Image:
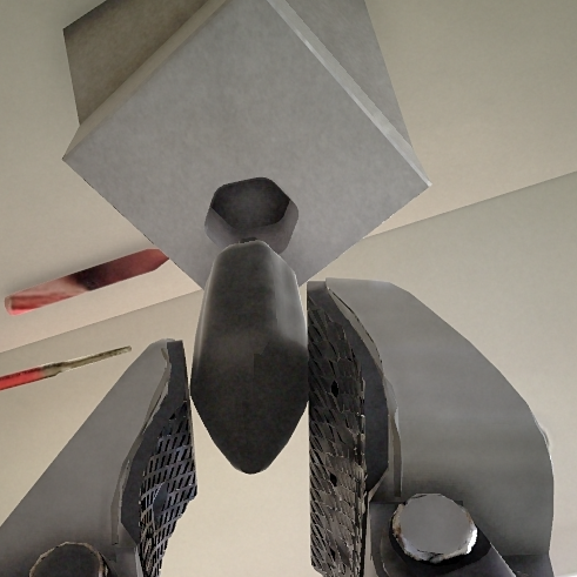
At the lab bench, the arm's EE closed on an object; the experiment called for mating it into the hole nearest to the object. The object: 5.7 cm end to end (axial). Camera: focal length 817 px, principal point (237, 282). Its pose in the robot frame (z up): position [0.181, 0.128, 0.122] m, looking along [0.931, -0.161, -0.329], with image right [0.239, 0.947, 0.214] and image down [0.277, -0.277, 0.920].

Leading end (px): (250, 248)
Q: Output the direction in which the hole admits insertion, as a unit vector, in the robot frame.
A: [0.68, 0.00, -0.74]
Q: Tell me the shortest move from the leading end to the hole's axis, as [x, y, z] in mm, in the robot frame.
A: [-2.0, 1.2, -1.9]
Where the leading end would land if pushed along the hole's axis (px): (249, 234)
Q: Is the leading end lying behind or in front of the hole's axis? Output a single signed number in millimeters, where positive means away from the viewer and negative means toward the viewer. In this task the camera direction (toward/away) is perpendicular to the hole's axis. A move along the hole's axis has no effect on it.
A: 3.0
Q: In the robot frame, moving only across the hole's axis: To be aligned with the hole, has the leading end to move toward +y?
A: Yes
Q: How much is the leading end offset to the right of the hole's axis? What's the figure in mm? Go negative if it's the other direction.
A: -0.4
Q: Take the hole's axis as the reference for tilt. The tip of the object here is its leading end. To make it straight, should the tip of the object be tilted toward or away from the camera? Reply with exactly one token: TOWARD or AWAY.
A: AWAY
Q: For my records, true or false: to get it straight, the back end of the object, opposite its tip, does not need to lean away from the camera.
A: True
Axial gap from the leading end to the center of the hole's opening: 6.6 mm
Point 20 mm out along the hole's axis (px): (252, 267)
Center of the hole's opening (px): (251, 220)
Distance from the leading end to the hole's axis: 3.0 mm
